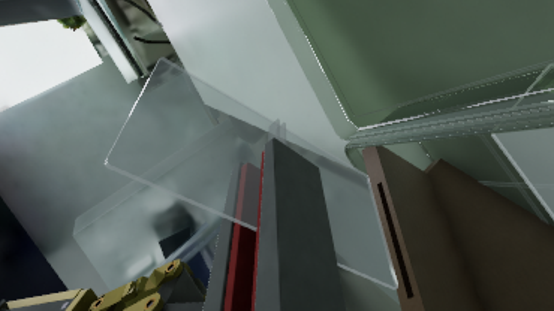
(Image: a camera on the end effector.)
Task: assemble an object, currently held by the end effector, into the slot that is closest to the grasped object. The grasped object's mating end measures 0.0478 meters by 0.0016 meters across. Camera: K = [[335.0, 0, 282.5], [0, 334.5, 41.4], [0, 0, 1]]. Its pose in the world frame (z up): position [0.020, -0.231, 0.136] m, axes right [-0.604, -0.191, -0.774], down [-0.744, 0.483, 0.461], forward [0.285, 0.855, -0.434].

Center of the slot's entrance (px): (392, 232)
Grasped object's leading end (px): (380, 224)
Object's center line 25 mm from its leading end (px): (337, 202)
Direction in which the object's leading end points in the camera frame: [0.77, 0.53, 0.34]
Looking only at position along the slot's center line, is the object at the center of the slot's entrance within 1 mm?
No
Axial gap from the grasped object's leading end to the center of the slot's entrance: 11.9 mm
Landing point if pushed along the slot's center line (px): (398, 234)
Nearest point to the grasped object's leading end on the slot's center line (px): (374, 223)
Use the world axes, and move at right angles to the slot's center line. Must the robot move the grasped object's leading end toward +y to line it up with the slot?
Yes
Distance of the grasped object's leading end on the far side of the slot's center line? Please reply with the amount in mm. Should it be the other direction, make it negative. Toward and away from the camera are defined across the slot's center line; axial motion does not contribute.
-3.3
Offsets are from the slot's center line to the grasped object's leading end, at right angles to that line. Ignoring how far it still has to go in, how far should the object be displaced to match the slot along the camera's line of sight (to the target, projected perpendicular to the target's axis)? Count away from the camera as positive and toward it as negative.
+3.3 mm
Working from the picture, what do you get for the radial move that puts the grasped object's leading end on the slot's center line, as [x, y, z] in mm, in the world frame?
[1.3, 3.1, 0.5]
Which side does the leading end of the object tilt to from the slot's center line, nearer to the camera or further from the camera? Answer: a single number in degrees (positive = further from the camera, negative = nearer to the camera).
0.4
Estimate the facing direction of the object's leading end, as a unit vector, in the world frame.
[-0.77, 0.40, -0.50]
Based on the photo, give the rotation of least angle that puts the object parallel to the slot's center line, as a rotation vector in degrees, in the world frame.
[0, 0, 0]
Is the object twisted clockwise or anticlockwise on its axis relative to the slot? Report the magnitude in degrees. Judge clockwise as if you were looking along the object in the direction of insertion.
Anticlockwise, 1.3°
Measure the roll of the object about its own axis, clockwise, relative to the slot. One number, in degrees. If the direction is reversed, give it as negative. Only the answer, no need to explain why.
-1.3
